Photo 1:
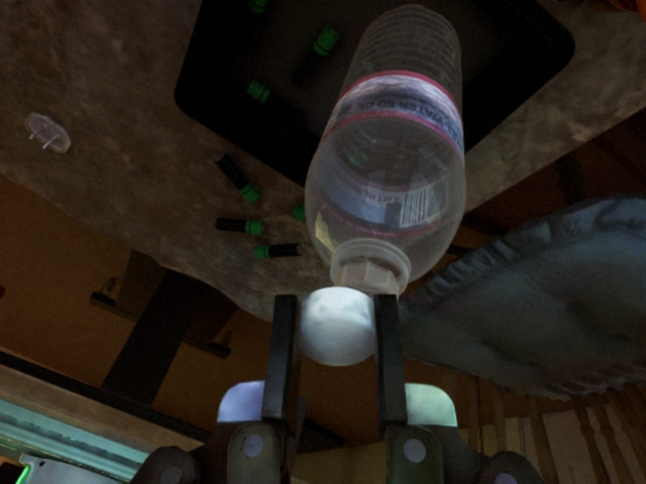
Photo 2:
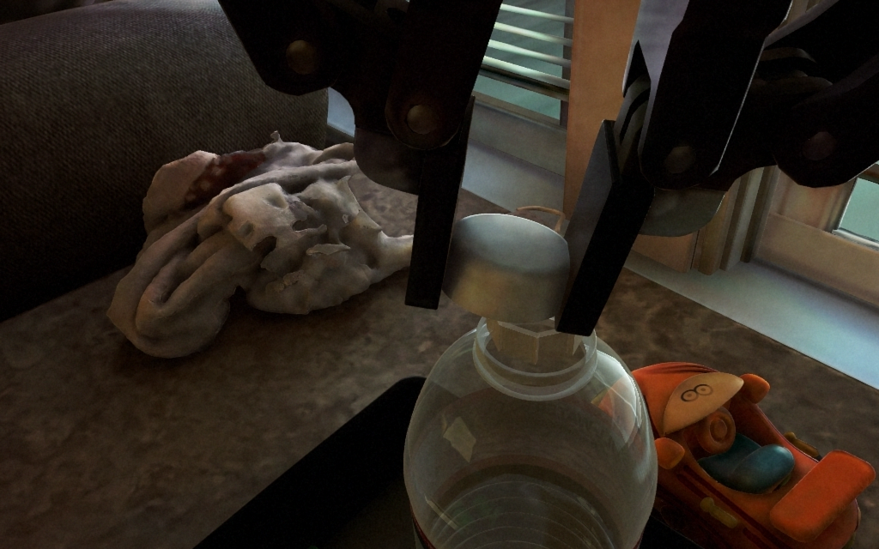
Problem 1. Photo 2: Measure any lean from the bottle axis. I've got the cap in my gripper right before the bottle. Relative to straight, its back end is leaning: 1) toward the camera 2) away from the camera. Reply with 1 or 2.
2
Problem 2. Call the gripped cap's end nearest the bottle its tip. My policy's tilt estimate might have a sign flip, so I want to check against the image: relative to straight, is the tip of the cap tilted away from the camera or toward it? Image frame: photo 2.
The tip is tilted toward the camera.
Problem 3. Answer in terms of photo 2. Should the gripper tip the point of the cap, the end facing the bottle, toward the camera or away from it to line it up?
Away from it
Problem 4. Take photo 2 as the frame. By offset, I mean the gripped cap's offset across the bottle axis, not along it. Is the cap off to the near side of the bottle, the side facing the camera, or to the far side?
near
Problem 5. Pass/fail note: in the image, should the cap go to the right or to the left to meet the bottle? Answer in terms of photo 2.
To the right
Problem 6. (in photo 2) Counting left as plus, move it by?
-7.7 mm
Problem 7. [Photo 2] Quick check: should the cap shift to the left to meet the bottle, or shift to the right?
It should shift to the right.
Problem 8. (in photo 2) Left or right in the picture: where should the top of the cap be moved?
Left
